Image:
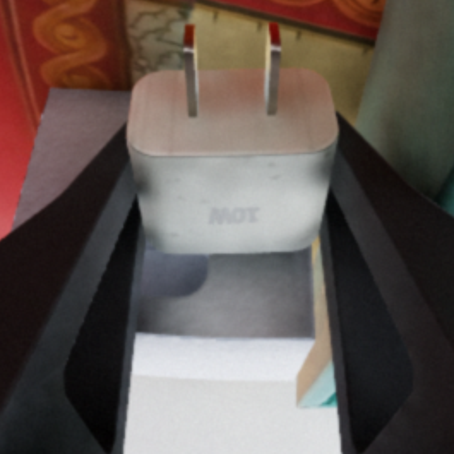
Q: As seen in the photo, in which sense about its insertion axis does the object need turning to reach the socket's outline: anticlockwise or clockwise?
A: clockwise

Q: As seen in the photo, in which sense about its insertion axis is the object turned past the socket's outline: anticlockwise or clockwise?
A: anticlockwise

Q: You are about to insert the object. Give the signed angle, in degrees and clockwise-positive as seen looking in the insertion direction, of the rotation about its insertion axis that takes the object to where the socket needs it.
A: +3°

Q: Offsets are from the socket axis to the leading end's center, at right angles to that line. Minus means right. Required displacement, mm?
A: 23.2 mm

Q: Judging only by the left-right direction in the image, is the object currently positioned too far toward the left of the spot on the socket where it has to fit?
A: No

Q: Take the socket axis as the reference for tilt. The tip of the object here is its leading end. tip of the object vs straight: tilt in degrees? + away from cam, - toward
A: -9°

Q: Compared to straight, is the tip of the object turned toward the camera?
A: Yes

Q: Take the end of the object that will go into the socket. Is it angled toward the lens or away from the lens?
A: Toward the lens

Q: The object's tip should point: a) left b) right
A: b

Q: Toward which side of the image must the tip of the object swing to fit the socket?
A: Right
